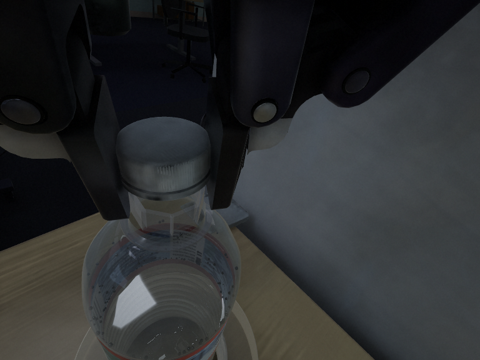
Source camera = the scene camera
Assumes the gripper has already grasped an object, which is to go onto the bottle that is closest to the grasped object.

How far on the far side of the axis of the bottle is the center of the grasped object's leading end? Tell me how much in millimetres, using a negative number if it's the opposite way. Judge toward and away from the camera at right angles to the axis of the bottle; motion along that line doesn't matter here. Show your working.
Bottom at [167, 169], bottle at [168, 189]
Gap along the axis ≈ 3.8 mm
Pushed straight on, it lands at [167, 178]
Its miss has a component of 11.2 px away from the camera
Scale that way ≈ 2.05 px/mm
Offset = 11.2 / 2.05 = 5.5 mm
Answer: +5.5
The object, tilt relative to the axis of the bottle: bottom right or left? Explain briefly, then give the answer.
Bottom at [167, 169]
10 mm back along its center line: [164, 143]
If it were straight, that would be at [167, 143]
The difference has a component of 2.7 px left
At about 3.5 px/mm, that's 2.7 / 3.5 = 0.8 mm
Its top leans asin(0.8 / 10) = 5° that way, so its bottom points right
Answer: right
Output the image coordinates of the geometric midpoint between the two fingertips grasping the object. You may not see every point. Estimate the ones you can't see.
[169, 190]
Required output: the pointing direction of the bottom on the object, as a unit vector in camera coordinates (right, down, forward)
[-0.11, 0.76, 0.64]
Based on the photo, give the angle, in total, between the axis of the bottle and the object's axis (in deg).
4°
